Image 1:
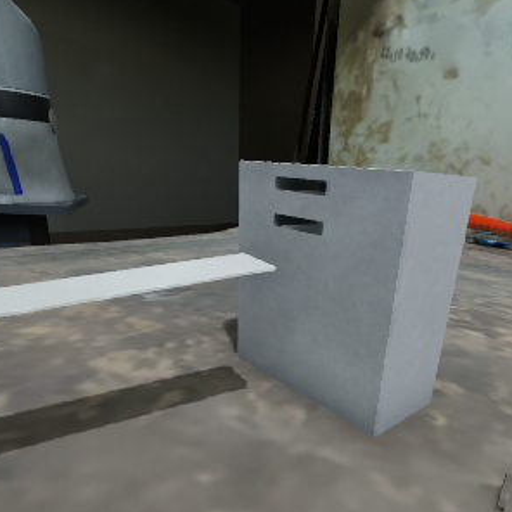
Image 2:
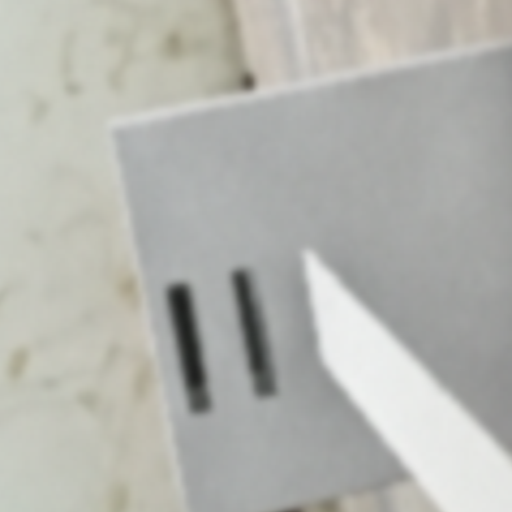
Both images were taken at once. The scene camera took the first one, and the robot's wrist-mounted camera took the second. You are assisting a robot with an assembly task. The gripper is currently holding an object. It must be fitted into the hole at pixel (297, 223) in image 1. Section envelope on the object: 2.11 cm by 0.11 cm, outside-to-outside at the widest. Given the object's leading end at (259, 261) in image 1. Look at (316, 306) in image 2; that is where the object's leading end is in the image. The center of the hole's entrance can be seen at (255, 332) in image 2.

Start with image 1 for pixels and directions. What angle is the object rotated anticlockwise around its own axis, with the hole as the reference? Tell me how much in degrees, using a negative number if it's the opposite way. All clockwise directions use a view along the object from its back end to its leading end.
0
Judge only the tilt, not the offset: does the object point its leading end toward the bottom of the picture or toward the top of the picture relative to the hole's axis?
up
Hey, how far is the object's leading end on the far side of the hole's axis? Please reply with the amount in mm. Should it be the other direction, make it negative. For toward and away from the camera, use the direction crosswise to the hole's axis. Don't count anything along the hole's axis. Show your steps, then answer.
Leading end at (259, 261), hole at (297, 223)
Gap along the axis ≈ 21.0 mm
Pushed straight in, it lands at (307, 255)
Its miss has a component of 7.8 px nearer to the camera
Scale that way ≈ 2.02 px/mm
Offset = 7.8 / 2.02 = 3.9 mm
Answer: -3.9
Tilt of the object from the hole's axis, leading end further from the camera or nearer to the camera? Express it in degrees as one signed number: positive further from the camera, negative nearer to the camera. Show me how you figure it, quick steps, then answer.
If it were straight, the object would be seen about 52° from end-on
It's seen about 63° from end-on
Its back end leans 63 - 52 = 11° further from the camera, so its leading end points nearer to the camera
Answer: -11
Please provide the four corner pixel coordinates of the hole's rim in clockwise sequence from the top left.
(274, 213), (323, 222), (322, 235), (273, 225)
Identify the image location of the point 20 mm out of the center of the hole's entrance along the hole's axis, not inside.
(250, 225)
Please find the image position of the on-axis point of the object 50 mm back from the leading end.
(79, 289)
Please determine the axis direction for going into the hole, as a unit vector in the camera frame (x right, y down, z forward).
[0.71, -0.22, 0.67]
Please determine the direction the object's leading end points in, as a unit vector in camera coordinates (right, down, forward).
[0.82, -0.24, 0.51]
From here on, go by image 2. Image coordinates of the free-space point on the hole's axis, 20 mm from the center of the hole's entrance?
(267, 351)
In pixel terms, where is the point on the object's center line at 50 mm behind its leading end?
(409, 410)
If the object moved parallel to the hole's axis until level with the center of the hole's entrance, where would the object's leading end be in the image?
(299, 289)
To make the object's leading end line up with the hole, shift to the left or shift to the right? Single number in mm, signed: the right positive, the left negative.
-8.3
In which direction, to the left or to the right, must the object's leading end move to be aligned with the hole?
left
